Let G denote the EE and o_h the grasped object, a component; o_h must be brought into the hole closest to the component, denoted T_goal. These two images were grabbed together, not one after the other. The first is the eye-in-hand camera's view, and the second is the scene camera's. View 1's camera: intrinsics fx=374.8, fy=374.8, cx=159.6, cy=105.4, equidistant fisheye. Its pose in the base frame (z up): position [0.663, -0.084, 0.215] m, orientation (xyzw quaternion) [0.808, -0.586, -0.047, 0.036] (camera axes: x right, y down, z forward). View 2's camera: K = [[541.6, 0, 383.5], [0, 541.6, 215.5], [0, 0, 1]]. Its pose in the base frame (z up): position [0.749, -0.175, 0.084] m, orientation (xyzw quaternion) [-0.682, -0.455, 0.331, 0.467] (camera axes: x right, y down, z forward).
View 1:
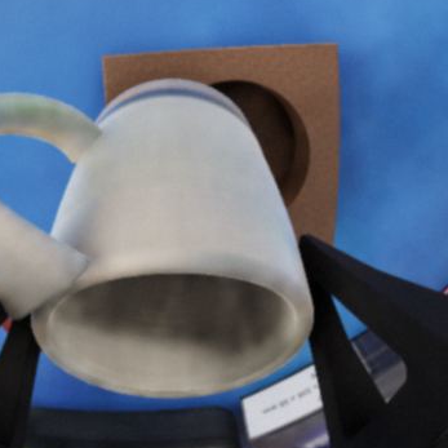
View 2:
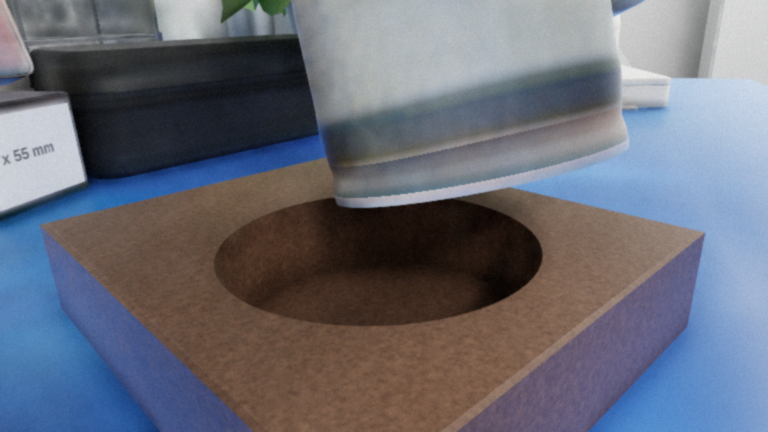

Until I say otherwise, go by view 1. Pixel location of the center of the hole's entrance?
(234, 160)
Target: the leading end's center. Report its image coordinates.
(171, 160)
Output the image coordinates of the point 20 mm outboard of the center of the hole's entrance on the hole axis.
(241, 171)
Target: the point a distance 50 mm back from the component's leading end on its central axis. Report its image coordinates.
(174, 228)
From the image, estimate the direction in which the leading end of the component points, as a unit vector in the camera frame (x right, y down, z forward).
[0.01, -0.36, 0.93]
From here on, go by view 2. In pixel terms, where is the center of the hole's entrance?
(378, 241)
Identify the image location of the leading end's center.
(474, 171)
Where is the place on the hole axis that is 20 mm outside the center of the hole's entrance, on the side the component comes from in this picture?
(375, 167)
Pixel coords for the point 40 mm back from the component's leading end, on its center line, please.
(448, 27)
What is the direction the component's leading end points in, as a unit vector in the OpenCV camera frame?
[0.21, 0.96, 0.16]
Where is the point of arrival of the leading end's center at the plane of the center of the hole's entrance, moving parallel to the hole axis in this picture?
(473, 215)
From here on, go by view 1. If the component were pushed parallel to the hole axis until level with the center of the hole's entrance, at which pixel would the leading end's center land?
(171, 153)
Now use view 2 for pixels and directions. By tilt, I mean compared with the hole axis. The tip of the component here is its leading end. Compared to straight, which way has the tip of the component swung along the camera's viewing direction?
Toward the camera
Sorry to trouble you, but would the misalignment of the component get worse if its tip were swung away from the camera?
No
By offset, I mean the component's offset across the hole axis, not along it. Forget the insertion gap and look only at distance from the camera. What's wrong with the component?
Too far from the camera.
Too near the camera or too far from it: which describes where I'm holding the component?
Too far from it.
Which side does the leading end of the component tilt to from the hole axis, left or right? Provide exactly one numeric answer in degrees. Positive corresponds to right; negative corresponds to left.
11.4
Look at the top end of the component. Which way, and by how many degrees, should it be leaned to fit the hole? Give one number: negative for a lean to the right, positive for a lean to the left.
-11.4°
